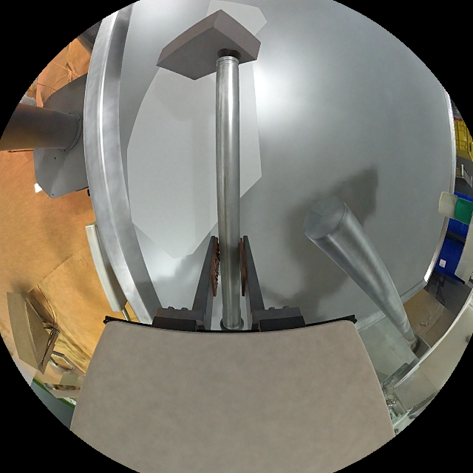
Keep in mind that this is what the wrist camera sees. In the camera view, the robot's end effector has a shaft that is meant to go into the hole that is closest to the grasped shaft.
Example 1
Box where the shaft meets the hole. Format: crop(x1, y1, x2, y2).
crop(190, 30, 290, 130)
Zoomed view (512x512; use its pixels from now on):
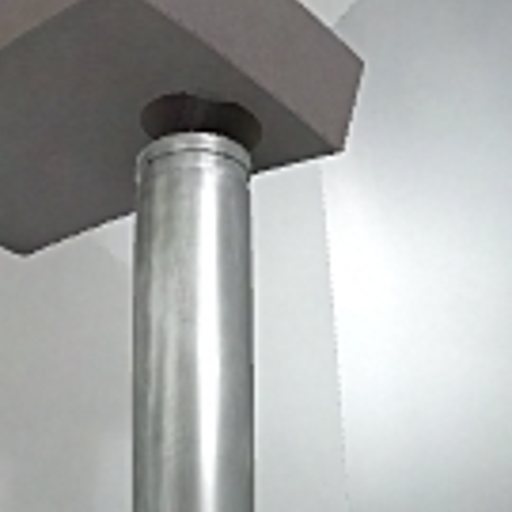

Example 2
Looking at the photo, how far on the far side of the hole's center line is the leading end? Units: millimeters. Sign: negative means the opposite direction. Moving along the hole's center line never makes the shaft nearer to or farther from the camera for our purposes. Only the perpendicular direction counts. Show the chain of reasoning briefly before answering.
Leading end at [193, 159], hole at [201, 126]
Gap along the axis ≈ 9.5 mm
Pushed straight in, it lands at [204, 122]
Its miss has a component of 4.9 px toward the camera
Scale that way ≈ 2.99 px/mm
Offset = 4.9 / 2.99 = 1.6 mm
=> -1.6
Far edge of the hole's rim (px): [192, 156]
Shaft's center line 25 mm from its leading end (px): [193, 268]
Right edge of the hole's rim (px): [261, 139]
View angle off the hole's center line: 53°
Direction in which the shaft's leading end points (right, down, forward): [-0.01, -0.93, -0.36]
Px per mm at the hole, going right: 5.7
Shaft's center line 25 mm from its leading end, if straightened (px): [163, 266]
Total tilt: 11°
